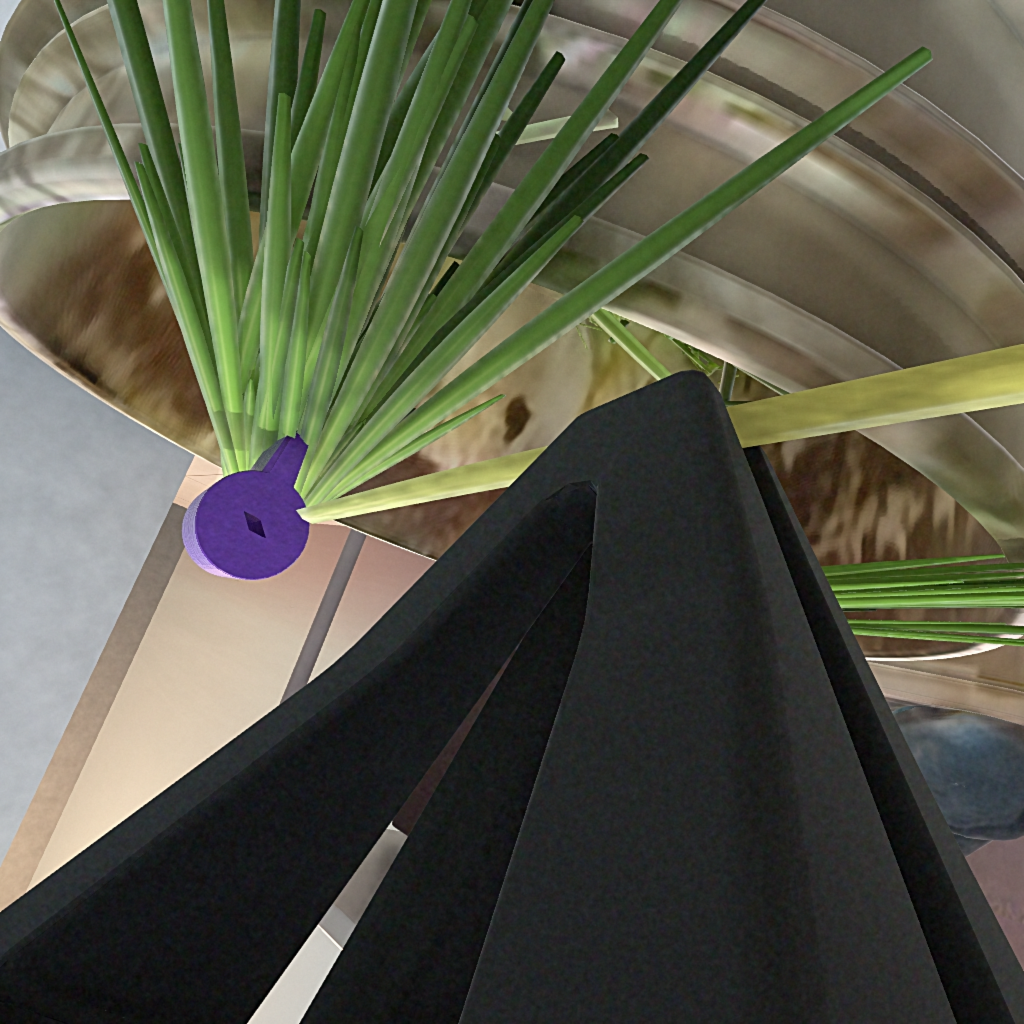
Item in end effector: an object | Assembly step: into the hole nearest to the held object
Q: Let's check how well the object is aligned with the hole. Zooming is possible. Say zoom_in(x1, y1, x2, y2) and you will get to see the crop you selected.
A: zoom_in(210, 460, 380, 630)
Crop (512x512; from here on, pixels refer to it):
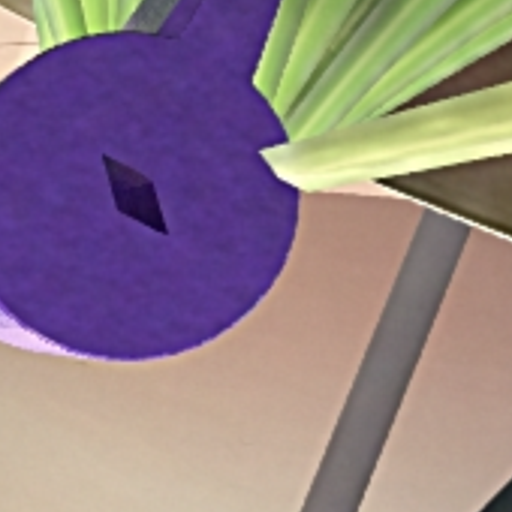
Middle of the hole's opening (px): (134, 194)
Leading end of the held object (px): (278, 172)
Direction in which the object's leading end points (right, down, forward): [-0.63, 0.08, 0.77]
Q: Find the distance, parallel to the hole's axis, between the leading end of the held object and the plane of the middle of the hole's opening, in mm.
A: Can't tell exactly when looking along the axis: roughly 23 to 41 mm. A side view would settle it.
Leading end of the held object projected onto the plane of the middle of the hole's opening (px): (178, 195)
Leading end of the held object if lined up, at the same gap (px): (227, 171)
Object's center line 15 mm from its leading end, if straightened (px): (340, 158)
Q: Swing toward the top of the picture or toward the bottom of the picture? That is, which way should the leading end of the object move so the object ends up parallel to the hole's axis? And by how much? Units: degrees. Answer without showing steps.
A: 1.5 degrees up
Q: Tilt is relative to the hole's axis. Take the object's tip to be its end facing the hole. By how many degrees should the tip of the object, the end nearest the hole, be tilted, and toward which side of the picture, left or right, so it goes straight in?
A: 10.0° to the right
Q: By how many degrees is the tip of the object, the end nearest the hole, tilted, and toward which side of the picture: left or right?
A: 10.0° to the left
